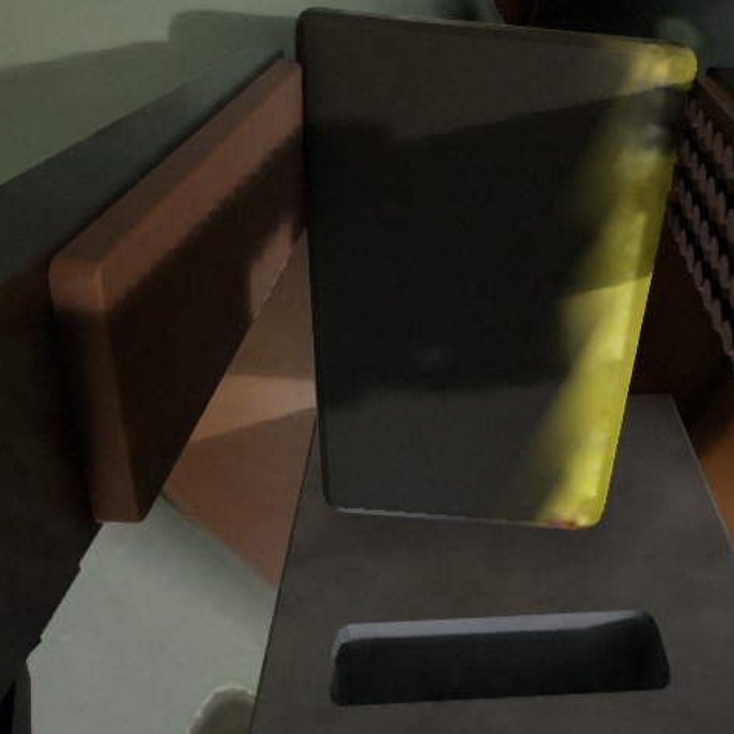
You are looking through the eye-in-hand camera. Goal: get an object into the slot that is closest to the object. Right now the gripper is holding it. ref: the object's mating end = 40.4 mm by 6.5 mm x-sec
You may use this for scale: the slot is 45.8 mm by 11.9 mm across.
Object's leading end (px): (462, 512)
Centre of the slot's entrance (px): (499, 655)
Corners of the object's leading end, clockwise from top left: (333, 489), (592, 506), (598, 536), (323, 518)
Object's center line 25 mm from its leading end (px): (474, 344)
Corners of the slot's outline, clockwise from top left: (336, 624), (653, 609), (675, 688), (325, 708)
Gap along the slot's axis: 17.8 mm
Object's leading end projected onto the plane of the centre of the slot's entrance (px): (462, 604)
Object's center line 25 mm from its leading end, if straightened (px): (461, 361)
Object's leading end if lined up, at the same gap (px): (501, 560)
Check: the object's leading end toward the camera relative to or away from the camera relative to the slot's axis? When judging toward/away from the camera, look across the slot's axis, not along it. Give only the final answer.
Away
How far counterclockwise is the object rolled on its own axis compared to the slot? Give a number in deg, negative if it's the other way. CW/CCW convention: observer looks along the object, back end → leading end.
-4.1
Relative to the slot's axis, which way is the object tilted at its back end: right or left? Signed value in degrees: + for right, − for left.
3.9
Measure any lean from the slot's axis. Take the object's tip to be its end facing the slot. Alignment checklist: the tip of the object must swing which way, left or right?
right
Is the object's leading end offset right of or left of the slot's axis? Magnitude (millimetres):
5.2 mm left
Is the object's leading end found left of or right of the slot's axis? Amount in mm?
5.2 mm left
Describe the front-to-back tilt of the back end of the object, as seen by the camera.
Leaning away from the camera
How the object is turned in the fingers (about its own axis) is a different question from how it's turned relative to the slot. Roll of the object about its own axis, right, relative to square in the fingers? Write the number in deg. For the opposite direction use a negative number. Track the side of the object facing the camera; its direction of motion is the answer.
0.3
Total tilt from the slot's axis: 10.5°
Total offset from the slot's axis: 9.6 mm
